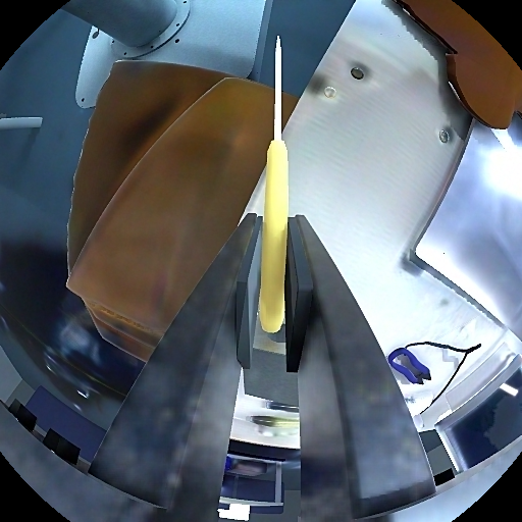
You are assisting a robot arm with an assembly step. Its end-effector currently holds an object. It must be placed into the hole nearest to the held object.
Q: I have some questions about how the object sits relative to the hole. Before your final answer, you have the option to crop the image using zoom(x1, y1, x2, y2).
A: zoom(200, 240, 320, 360)
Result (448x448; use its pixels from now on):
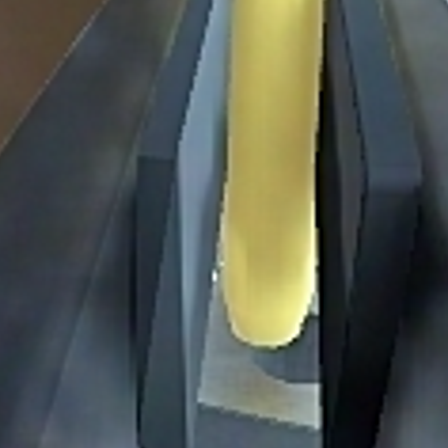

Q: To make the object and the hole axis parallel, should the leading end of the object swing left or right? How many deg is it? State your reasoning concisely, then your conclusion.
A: Leading end at (265, 335)
30 mm back along its center line: (274, 134)
If it were straight, that would be at (277, 138)
The difference has a component of 3.3 px left
At about 8.85 px/mm, that's 3.3 / 8.85 = 0.4 mm
Its rear end leans asin(0.4 / 30) = 1° that way, so its leading end points right
=> left, 1°

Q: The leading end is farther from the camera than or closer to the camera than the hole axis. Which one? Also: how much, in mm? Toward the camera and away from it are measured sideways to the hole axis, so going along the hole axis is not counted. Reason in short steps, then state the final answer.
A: Leading end at (265, 335), hole at (302, 346)
Gap along the axis ≈ 3.2 mm
Pushed straight in, it lands at (264, 352)
Its miss has a component of 8.9 px closer to the camera
Scale that way ≈ 5.04 px/mm
Offset = 8.9 / 5.04 = 1.8 mm
=> closer, 1.8 mm

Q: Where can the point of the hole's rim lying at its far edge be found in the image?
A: (304, 311)

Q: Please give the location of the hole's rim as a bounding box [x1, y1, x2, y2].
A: [248, 312, 355, 384]

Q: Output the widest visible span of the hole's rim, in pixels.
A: 107 px

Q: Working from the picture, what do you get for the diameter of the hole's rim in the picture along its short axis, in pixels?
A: 72 px

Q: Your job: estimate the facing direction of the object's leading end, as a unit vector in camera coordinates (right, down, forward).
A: [-0.01, 0.92, 0.40]

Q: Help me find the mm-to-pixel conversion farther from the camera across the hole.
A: 5.0
